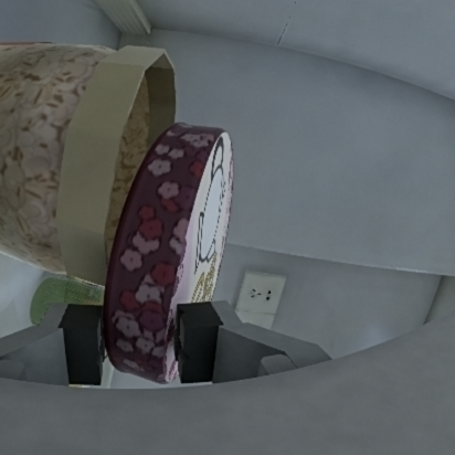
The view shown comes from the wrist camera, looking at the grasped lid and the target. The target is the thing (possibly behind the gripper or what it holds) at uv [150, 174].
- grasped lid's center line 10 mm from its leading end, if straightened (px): (189, 255)
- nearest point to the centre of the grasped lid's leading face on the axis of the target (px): (178, 179)
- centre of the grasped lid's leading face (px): (165, 250)
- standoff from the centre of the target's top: 11.3 mm
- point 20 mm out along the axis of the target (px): (201, 183)
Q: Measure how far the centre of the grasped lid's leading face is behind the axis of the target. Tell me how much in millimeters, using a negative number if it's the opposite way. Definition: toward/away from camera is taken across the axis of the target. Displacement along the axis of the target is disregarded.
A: +9.3
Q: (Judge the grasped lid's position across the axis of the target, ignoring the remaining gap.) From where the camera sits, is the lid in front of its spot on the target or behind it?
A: behind
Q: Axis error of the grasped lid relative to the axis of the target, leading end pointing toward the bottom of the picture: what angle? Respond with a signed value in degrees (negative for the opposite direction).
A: +1
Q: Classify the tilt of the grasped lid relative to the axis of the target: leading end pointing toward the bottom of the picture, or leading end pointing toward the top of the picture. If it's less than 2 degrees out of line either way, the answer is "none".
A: none
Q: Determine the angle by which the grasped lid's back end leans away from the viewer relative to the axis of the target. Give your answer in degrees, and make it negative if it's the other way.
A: -10
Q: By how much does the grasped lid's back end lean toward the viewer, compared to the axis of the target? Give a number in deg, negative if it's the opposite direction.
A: +10
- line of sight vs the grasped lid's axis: 74 degrees
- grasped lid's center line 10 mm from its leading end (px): (189, 255)
